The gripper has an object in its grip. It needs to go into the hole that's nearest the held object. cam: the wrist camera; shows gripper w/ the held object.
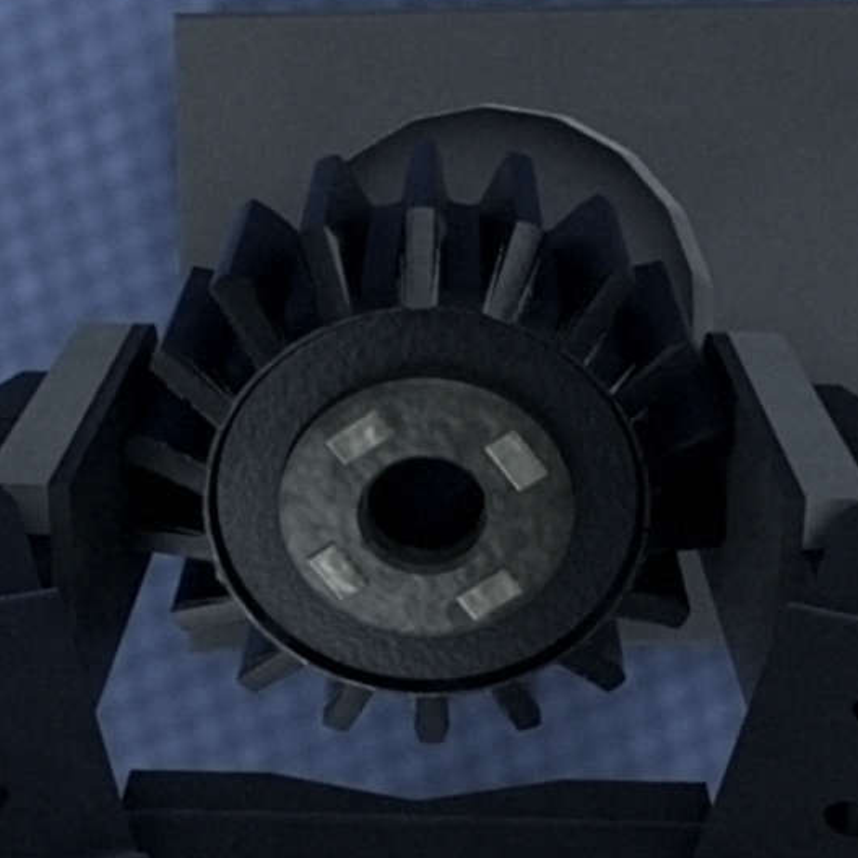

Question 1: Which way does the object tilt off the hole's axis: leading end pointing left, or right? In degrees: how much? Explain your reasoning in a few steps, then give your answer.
Leading end at (429, 393)
20 mm back along its center line: (426, 499)
If it were straight, that would be at (431, 430)
The difference has a component of 4.9 px left
At about 11.8 px/mm, that's 4.9 / 11.8 = 0.4 mm
Its rear end leans asin(0.4 / 20) = 1° that way, so its leading end points right
=> 1 degree right
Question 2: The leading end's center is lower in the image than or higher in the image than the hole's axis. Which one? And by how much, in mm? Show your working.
Leading end at (429, 393), hole at (492, 327)
Gap along the axis ≈ 37.1 mm
Pushed straight in, it lands at (426, 343)
Its miss has a component of 16.3 px down in the image
Scale that way ≈ 8.32 px/mm
Offset = 16.3 / 8.32 = 2.0 mm
=> 2.0 mm lower
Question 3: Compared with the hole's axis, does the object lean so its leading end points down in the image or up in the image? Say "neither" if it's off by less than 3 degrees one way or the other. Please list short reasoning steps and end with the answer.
Leading end at (429, 393)
20 mm back along its center line: (426, 499)
If it were straight, that would be at (431, 430)
The difference has a component of 71.3 px down in the image
At about 11.72 px/mm, that's 71.3 / 11.72 = 6.1 mm
Its rear end leans asin(6.1 / 20) = 18° that way, so its leading end points up in the image
=> up
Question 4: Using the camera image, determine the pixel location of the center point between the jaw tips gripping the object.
(428, 437)
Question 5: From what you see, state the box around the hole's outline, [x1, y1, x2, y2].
[273, 104, 713, 547]
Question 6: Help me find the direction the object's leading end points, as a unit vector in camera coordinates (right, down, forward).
[0.03, -0.34, 0.94]
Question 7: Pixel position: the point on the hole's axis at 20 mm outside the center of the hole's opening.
(502, 349)
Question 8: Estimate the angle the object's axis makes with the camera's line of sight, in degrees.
27
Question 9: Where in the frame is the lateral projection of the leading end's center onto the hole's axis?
(511, 372)
